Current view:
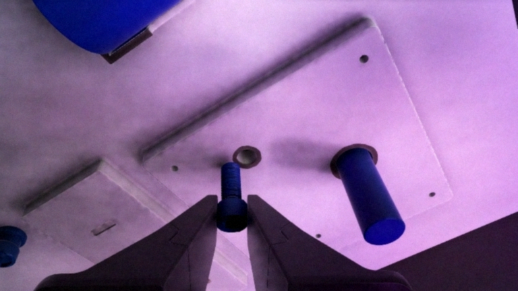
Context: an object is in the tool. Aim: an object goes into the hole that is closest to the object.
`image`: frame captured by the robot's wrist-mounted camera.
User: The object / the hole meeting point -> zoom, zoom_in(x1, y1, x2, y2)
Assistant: zoom_in(170, 140, 290, 260)
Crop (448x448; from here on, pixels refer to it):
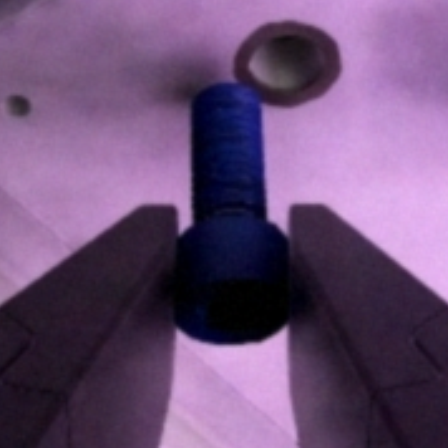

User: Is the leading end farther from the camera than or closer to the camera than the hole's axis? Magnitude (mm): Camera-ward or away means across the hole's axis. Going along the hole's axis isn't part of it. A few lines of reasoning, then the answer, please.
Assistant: Leading end at (226, 105), hole at (287, 65)
Gap along the axis ≈ 3.7 mm
Pushed straight in, it lands at (224, 84)
Its miss has a component of 13.4 px farther from the camera
Scale that way ≈ 6.52 px/mm
Offset = 13.4 / 6.52 = 2.1 mm
=> 2.1 mm farther

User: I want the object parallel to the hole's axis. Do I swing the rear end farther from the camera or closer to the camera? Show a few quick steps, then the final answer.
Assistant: If it were straight, the object would be seen about 42° from end-on
It's seen about 50° from end-on
Its rear end leans 50 - 42 = 8° farther from the camera, so its leading end points closer to the camera
=> closer

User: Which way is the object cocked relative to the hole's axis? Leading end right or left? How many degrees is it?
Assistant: 1° right

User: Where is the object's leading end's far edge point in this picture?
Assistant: (228, 127)

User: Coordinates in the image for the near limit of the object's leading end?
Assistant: (223, 81)

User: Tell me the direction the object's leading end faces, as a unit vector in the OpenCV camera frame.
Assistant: [-0.08, -0.72, 0.69]

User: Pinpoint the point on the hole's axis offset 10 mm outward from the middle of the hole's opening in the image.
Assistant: (294, 122)

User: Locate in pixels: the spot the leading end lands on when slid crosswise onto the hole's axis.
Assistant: (290, 85)

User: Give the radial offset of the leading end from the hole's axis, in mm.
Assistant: 7.8
